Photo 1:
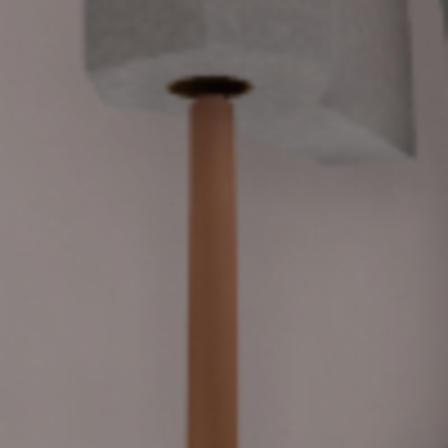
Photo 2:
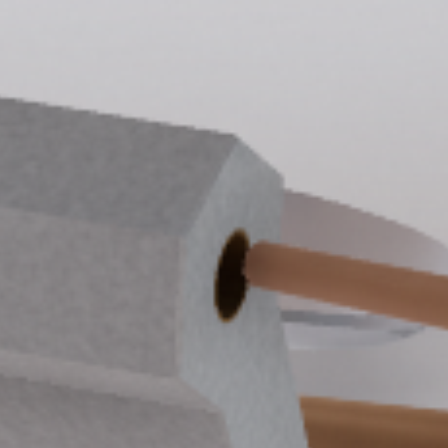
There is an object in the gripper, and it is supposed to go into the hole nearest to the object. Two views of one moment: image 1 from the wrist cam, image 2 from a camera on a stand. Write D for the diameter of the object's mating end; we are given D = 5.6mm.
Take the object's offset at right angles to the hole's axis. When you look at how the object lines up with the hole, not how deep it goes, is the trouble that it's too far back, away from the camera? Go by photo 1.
No

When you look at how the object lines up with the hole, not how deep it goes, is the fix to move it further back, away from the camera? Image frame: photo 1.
Yes

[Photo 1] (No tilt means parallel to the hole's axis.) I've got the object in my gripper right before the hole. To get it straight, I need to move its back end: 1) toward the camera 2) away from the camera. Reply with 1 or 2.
1

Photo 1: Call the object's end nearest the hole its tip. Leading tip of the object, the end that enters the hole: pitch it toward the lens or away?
Away
